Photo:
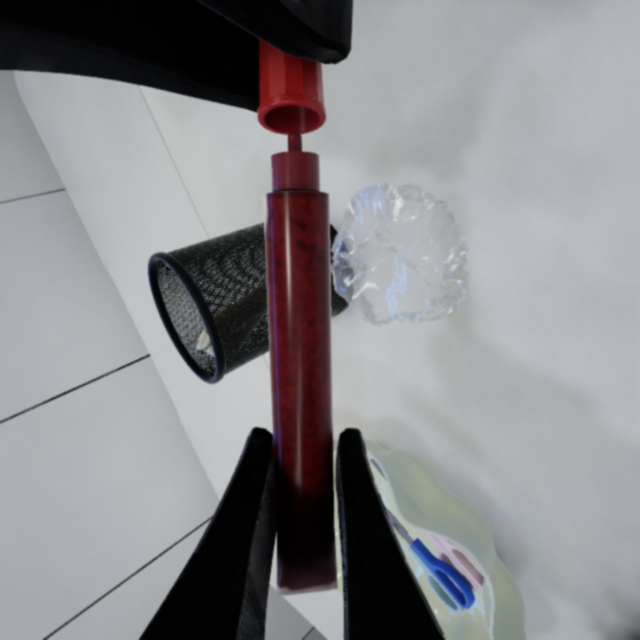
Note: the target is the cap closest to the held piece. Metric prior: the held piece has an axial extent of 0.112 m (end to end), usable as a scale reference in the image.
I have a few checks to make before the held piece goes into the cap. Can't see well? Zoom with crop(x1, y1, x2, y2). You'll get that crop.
crop(160, 40, 420, 300)
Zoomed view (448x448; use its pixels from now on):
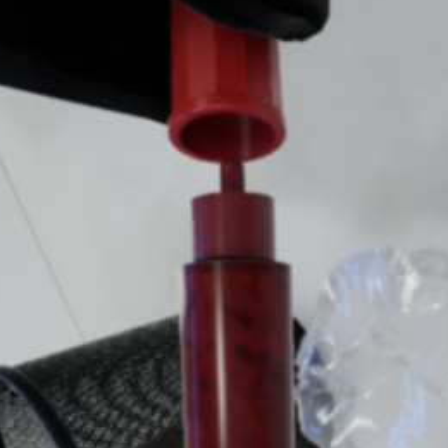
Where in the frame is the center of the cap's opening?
(227, 137)
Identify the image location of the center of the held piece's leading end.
(231, 156)
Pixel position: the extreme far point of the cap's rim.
(228, 159)
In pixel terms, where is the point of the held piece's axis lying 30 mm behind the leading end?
(238, 400)
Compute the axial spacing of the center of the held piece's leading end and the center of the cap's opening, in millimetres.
2.3 mm
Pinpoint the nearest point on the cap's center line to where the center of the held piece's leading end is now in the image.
(228, 156)
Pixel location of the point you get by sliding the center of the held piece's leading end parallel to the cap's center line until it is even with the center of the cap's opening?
(231, 137)
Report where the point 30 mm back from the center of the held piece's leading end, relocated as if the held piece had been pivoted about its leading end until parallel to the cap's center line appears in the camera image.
(240, 398)
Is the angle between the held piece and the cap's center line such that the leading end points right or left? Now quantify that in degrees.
0°
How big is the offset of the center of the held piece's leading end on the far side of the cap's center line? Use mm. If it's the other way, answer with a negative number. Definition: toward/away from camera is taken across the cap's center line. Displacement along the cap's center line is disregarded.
0.1
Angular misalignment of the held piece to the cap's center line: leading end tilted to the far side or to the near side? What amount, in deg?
near side, 10°
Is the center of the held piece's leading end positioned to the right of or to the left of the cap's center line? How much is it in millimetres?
right, 0.4 mm
